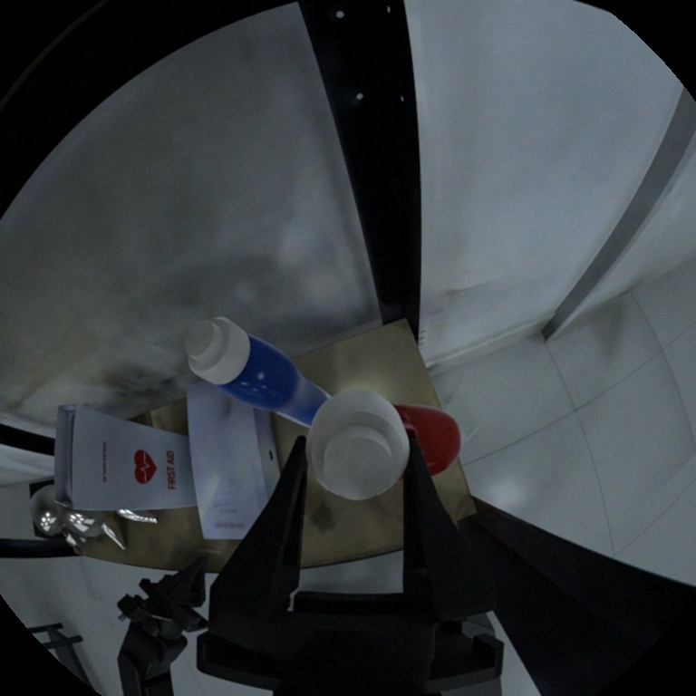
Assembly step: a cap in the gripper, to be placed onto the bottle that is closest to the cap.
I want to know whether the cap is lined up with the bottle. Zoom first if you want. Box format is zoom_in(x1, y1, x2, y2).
zoom_in(300, 330, 480, 510)
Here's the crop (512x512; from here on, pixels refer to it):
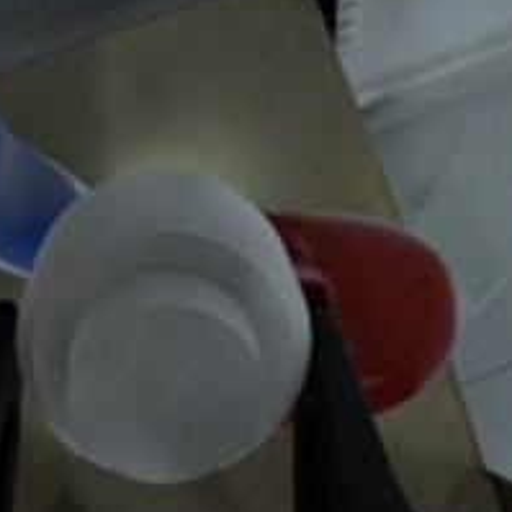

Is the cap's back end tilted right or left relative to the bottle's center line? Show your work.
Leading end at (162, 305)
30 mm back along its center line: (163, 387)
If it were straight, that would be at (124, 288)
The difference has a component of 33.8 px right
At about 7.37 px/mm, that's 33.8 / 7.37 = 4.6 mm
Its back end leans asin(4.6 / 30) = 9° that way, so its leading end points left
Final answer: right

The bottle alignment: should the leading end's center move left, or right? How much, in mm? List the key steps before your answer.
Leading end at (162, 305), bottle at (232, 311)
Gap along the axis ≈ 16.2 mm
Pushed straight on, it lands at (176, 311)
Its miss has a component of 56.4 px left
Scale that way ≈ 5.36 px/mm
Offset = 56.4 / 5.36 = 10.5 mm
Final answer: right, 10.5 mm

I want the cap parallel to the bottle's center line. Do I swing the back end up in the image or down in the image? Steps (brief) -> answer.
Leading end at (162, 305)
30 mm back along its center line: (163, 387)
If it were straight, that would be at (124, 288)
The difference has a component of 99.1 px down in the image
At about 7.35 px/mm, that's 99.1 / 7.35 = 13.5 mm
Its back end leans asin(13.5 / 30) = 27° that way, so its leading end points up in the image
Final answer: up

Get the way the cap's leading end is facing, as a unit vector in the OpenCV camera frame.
[0.02, -0.08, 1.00]

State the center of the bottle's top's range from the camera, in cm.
15.7 cm

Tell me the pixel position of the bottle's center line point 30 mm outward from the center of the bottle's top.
(216, 298)

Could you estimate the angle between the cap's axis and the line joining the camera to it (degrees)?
22 degrees

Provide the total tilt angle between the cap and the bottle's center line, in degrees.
28 degrees
